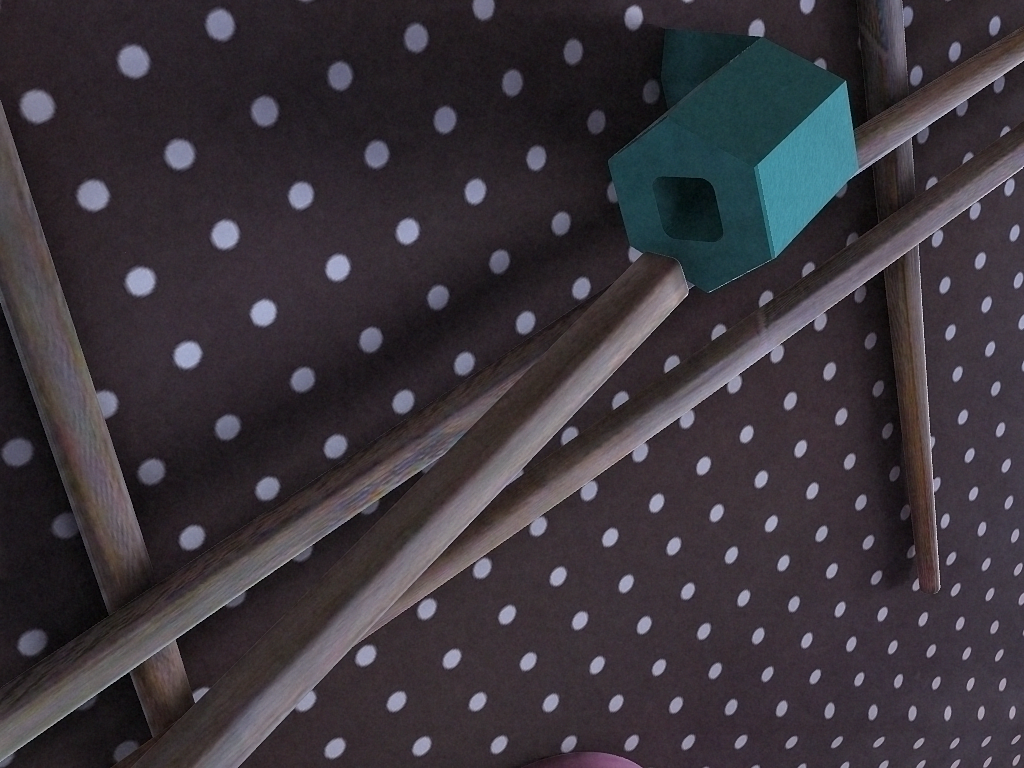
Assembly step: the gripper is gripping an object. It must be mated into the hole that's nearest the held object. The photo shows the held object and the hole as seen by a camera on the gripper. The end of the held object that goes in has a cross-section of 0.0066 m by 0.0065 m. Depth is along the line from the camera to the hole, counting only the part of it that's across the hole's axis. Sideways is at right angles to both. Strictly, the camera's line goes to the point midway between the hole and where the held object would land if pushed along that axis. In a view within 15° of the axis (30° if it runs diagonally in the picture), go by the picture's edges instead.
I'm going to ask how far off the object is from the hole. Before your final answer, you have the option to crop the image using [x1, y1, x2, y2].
[500, 110, 850, 460]
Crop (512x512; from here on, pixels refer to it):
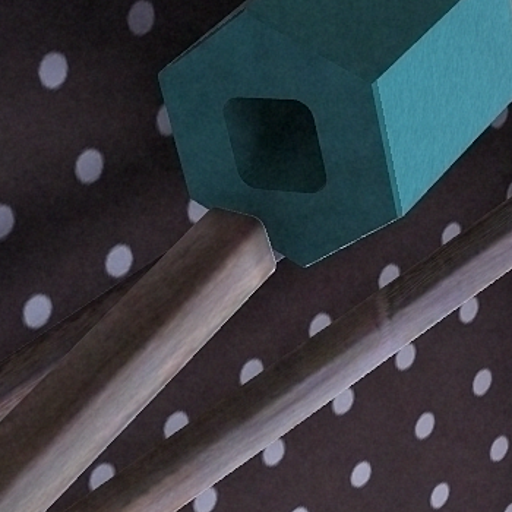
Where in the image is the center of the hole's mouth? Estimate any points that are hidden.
(274, 145)
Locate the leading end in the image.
(245, 236)
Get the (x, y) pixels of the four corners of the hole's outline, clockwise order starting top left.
(218, 96), (310, 100), (330, 195), (241, 187)
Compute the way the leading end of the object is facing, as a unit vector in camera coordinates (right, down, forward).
[0.65, -0.65, 0.40]
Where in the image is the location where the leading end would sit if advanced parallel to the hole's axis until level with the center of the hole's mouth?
(308, 175)
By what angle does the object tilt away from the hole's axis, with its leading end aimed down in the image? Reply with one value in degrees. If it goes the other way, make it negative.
-1
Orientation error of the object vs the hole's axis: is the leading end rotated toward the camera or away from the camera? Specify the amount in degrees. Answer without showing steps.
Toward, 10°
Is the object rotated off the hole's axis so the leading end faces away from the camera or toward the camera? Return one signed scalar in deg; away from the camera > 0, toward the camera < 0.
-10
